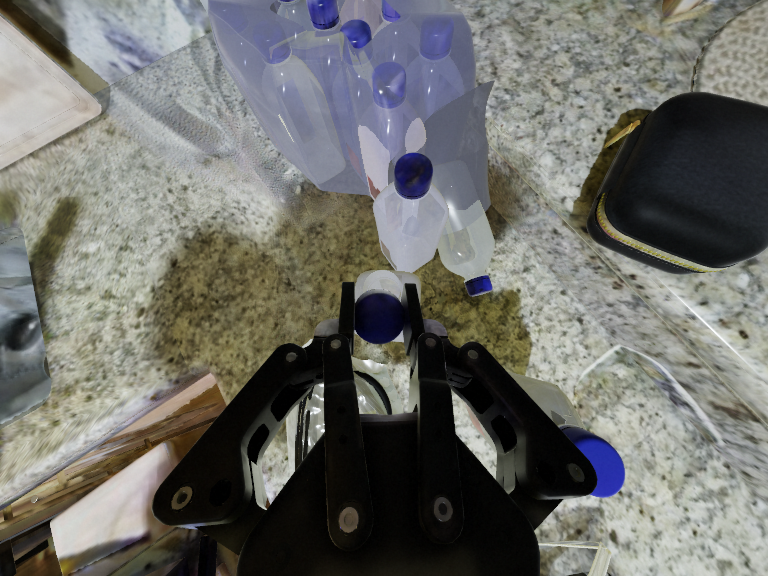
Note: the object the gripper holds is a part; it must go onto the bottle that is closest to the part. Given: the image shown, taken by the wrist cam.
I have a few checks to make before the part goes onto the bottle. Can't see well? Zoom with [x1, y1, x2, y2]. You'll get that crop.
[300, 240, 440, 380]
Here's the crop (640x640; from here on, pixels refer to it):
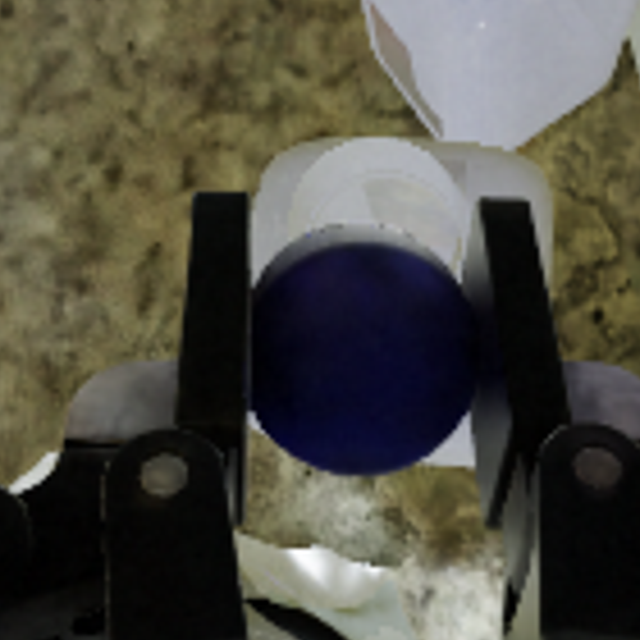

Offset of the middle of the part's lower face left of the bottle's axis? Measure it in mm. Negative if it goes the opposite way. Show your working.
Leading end at [355, 329], bottle at [374, 219]
Gap along the axis ≈ 9.1 mm
Pushed straight on, it lands at [360, 338]
Its miss has a component of 13.8 px left
Scale that way ≈ 6.73 px/mm
Offset = 13.8 / 6.73 = 2.1 mm
So: 2.1

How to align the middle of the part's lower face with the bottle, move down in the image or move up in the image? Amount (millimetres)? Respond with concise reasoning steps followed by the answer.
Leading end at [355, 329], bottle at [374, 219]
Gap along the axis ≈ 9.1 mm
Pushed straight on, it lands at [360, 338]
Its miss has a component of 118.2 px down in the image
Scale that way ≈ 6.64 px/mm
Offset = 118.2 / 6.64 = 17.8 mm
So: 17.8 mm up

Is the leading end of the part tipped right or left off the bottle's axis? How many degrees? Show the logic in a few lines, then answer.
Leading end at [355, 329]
20 mm back along its center line: [363, 374]
If it were straight, that would be at [340, 307]
The difference has a component of 22.3 px right
At about 8.27 px/mm, that's 22.3 / 8.27 = 2.7 mm
Its top leans asin(2.7 / 20) = 8° that way, so its leading end points left
So: 8 degrees left

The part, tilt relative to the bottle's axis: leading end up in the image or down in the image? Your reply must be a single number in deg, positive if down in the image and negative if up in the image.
-23

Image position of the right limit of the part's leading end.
[466, 324]

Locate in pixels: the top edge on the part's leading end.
[358, 219]

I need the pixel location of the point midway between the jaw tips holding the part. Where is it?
[355, 243]

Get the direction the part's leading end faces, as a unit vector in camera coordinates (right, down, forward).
[-0.08, -0.17, 0.98]
